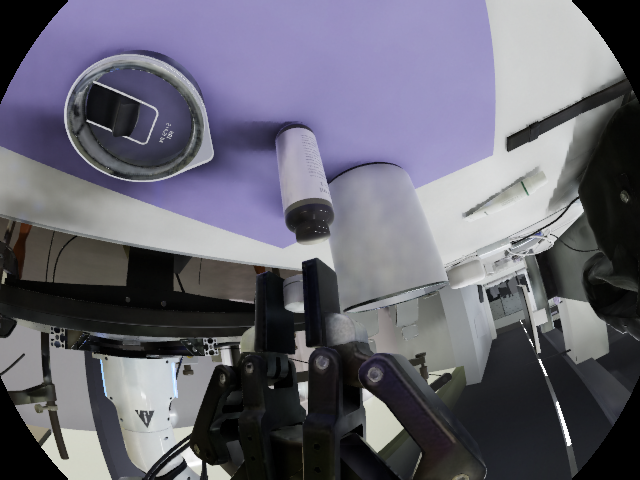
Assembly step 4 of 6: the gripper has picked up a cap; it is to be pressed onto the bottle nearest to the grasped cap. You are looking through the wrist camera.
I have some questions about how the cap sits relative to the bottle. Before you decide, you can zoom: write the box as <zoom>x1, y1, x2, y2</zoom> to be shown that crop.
<zoom>250, 210, 350, 310</zoom>
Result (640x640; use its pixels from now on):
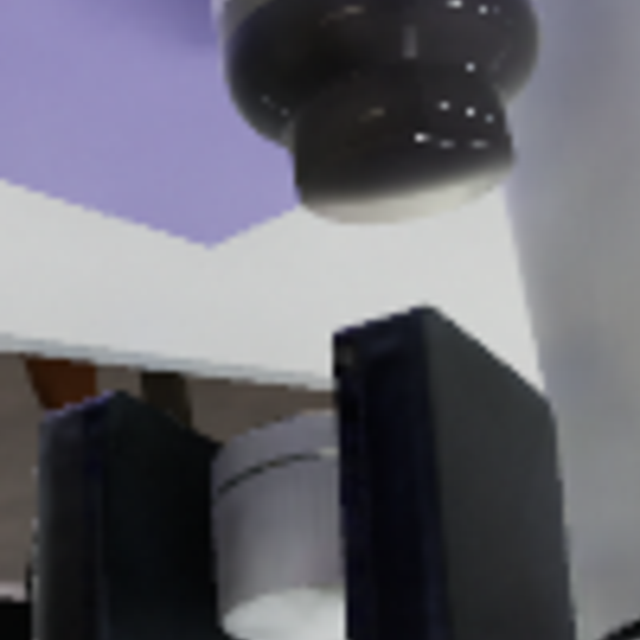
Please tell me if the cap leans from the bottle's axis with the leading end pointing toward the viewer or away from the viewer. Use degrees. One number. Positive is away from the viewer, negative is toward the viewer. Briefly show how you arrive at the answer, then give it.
If it were straight, the cap would be seen about 76° from end-on
It's seen about 68° from end-on
Its back end leans 76 - 68 = 8° toward the viewer, so its leading end points away from the viewer
Answer: 8
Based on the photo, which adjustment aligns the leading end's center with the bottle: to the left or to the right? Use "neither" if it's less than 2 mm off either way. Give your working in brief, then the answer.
Leading end at (349, 462), bottle at (406, 179)
Gap along the axis ≈ 15.6 mm
Pushed straight on, it lands at (319, 279)
Its miss has a component of 102.0 px to the left
Scale that way ≈ 12.98 px/mm
Offset = 102.0 / 12.98 = 7.9 mm
Answer: right
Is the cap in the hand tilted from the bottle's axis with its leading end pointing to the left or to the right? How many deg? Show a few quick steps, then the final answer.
Leading end at (349, 462)
10 mm back along its center line: (356, 582)
If it were straight, that would be at (370, 585)
The difference has a component of 11.9 px to the left
At about 13.0 px/mm, that's 11.9 / 13.0 = 0.9 mm
Its back end leans asin(0.9 / 10) = 5° that way, so its leading end points to the right
Answer: right, 5 degrees
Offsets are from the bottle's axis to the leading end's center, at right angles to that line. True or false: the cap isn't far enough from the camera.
False
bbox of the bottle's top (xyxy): [298, 128, 514, 225]
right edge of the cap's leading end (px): (485, 450)
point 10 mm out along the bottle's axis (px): (430, 309)
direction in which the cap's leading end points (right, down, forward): [-0.08, -0.84, 0.53]
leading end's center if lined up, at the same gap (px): (444, 385)
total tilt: 10 degrees
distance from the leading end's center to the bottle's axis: 19.0 mm
